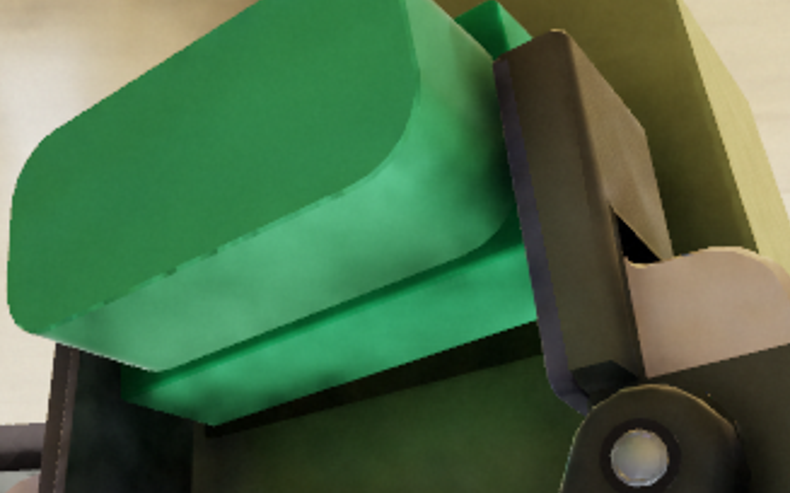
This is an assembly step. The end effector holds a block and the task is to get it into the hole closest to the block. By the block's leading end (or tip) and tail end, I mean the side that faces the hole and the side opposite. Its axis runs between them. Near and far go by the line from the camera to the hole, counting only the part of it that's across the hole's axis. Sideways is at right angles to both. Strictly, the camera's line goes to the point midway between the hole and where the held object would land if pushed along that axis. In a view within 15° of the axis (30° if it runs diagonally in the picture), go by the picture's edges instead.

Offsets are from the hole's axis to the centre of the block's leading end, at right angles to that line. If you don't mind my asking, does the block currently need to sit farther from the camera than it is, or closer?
farther
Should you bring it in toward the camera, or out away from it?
Out away from it
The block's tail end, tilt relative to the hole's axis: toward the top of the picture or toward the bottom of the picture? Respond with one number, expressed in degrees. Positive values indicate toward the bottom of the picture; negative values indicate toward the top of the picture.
+1.1
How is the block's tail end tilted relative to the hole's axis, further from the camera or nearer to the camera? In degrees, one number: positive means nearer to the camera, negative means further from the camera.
-0.4
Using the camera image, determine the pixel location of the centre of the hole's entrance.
(373, 281)
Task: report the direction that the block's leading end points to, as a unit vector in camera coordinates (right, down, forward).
[0.65, 0.34, 0.68]
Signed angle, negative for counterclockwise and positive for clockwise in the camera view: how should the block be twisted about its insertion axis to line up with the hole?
2.4°
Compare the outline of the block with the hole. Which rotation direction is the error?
Counterclockwise
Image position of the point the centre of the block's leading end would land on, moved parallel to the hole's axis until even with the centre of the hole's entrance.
(391, 269)
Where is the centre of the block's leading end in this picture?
(374, 259)
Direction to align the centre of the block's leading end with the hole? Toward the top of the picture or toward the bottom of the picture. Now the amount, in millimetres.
2.8 mm down
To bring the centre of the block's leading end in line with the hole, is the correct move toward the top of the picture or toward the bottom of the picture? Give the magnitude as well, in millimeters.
2.8 mm down
